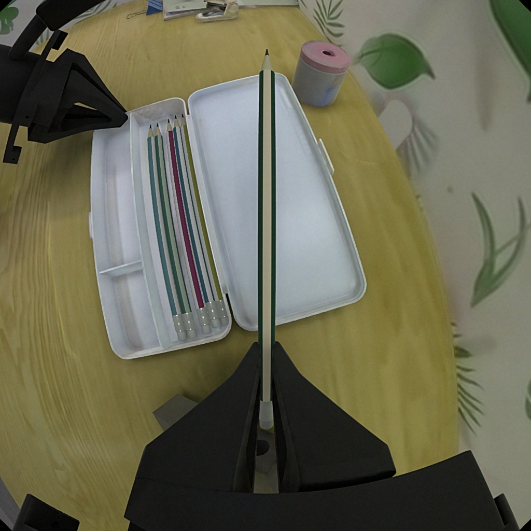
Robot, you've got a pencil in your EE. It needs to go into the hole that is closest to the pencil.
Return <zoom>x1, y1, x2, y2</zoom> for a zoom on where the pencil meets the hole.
<zoom>200, 360, 300, 460</zoom>
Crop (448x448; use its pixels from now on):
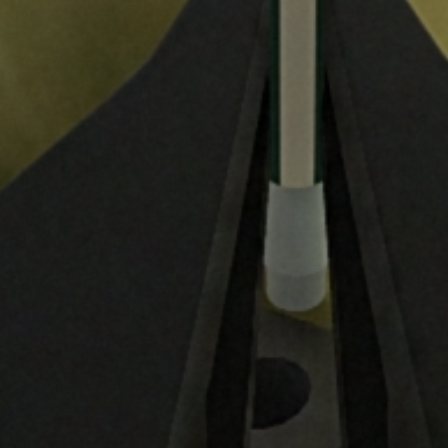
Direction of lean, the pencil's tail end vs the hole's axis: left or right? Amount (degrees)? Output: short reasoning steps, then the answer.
Leading end at (295, 296)
30 mm back along its center line: (296, 76)
If it were straight, that would be at (233, 103)
The difference has a component of 70.0 px right
At about 9.97 px/mm, that's 70.0 / 9.97 = 7.0 mm
Its tail end leans asin(7.0 / 30) = 13° that way, so its leading end points left
Final answer: right, 13°
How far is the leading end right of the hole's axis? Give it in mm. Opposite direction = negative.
7.0
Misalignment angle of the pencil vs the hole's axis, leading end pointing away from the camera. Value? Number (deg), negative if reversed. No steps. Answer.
-4
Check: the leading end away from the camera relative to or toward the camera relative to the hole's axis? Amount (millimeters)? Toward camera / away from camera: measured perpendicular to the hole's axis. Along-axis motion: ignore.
away, 11.1 mm
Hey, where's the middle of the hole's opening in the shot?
(263, 392)
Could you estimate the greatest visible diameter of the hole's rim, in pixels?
97 px
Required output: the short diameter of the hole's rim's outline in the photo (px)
70 px
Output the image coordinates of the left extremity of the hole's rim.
(215, 406)
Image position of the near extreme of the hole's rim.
(275, 427)
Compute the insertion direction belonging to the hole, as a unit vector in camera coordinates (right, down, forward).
[0.21, 0.96, 0.20]
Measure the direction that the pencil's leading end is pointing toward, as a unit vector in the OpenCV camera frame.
[0.00, 1.00, 0.07]
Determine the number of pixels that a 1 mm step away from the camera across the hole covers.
6.9
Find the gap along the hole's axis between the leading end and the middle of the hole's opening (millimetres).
1.7 mm
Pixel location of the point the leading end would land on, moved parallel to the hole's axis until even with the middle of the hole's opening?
(298, 305)
